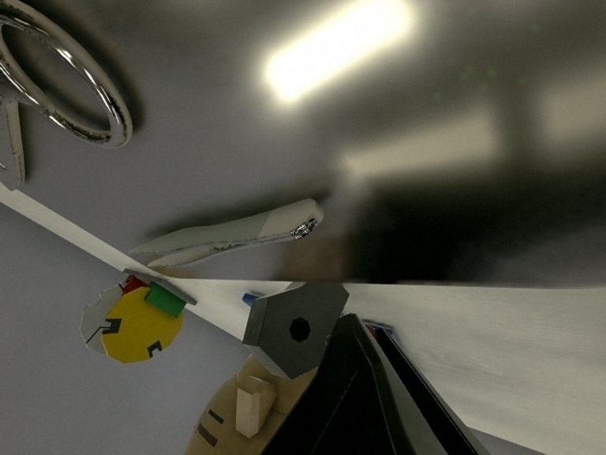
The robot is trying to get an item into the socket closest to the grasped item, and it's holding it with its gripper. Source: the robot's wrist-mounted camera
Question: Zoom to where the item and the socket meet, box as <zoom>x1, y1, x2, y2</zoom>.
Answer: <zoom>250, 290, 350, 390</zoom>
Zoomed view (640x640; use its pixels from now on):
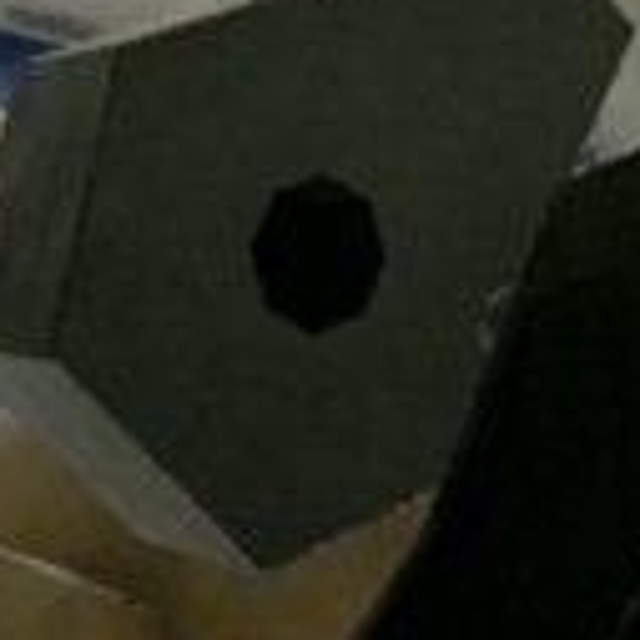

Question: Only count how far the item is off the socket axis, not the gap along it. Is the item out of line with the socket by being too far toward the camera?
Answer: No

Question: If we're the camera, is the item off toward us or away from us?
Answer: away from us

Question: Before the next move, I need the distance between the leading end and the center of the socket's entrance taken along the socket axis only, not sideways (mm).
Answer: 20.0

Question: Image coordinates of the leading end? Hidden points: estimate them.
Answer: (488, 331)

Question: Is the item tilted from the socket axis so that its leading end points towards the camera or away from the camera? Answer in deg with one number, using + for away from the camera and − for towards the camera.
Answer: 0

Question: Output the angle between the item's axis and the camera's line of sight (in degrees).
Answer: 33

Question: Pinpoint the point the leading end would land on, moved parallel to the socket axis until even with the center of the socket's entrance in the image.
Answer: (365, 320)

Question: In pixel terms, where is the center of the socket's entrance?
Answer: (319, 253)
